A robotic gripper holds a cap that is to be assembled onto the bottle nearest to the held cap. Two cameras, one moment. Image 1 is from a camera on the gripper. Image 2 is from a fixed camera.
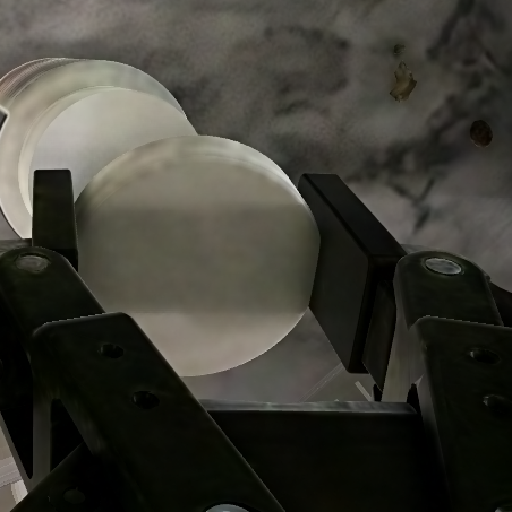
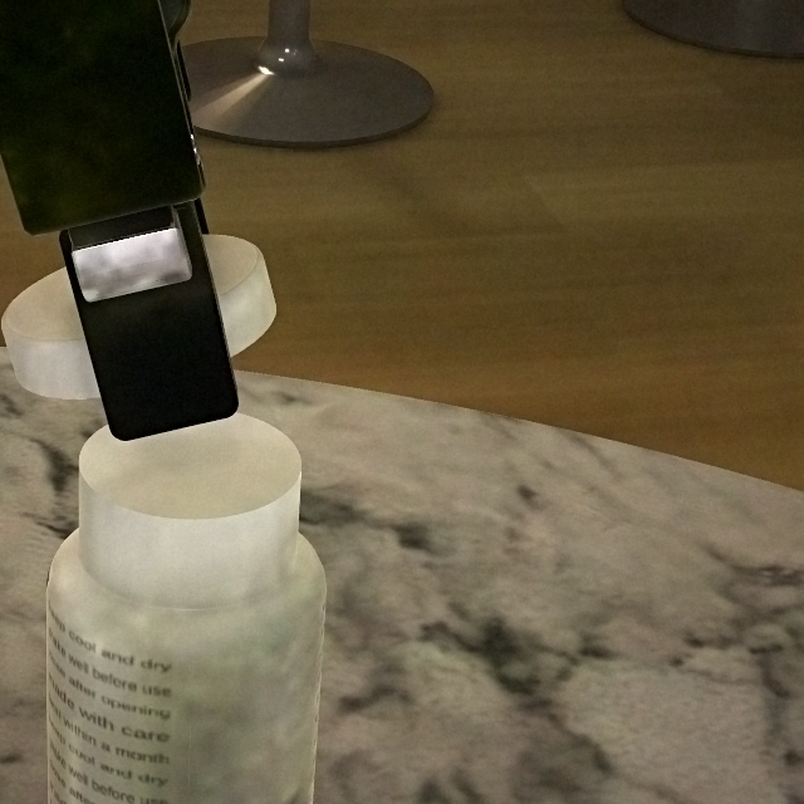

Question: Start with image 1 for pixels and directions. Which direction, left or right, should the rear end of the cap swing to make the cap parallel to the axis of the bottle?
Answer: Right
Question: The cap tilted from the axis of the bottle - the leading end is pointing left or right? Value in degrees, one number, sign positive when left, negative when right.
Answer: -6.5
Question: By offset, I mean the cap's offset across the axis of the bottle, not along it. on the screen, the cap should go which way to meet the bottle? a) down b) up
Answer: b
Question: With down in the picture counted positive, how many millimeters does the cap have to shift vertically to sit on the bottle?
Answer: -8.5 mm
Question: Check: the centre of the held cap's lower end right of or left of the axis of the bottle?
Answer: Right
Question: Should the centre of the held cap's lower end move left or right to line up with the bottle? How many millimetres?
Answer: 6.2 mm left
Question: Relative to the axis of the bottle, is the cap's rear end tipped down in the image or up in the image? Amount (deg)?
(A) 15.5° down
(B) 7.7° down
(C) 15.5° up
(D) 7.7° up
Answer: A
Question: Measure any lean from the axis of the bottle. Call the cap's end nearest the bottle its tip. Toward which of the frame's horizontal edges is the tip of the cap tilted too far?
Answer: Toward the top edge
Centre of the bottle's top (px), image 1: [119, 181]
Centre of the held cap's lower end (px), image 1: [183, 246]
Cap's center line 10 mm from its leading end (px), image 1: [192, 273]
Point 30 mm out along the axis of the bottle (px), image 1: [156, 206]
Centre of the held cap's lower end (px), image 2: [146, 340]
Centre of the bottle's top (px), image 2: [190, 459]
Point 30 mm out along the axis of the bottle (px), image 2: [194, 313]
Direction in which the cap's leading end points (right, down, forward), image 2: [0.21, 0.89, 0.39]
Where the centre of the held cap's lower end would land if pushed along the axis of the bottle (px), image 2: [145, 477]
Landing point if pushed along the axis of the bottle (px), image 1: [145, 218]
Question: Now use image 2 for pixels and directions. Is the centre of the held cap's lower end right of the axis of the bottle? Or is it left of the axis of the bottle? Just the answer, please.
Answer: Left
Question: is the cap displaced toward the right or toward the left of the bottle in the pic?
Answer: toward the left
